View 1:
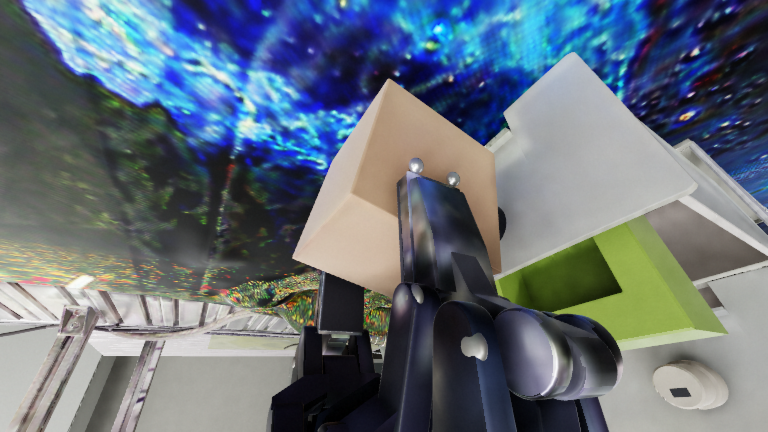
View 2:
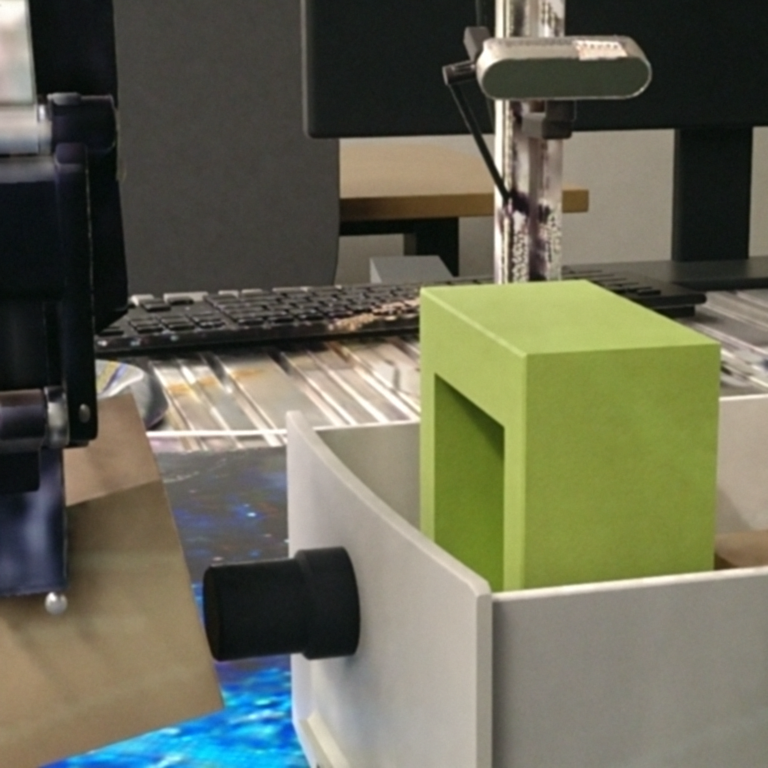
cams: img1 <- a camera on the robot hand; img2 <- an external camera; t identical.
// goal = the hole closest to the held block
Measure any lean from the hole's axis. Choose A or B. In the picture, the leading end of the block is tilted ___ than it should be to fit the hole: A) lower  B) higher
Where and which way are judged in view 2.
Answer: B

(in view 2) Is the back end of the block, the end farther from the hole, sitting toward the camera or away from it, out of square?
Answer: Away from it

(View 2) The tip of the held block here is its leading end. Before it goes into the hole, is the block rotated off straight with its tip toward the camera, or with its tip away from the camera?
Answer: It's rotated with its tip toward the camera.
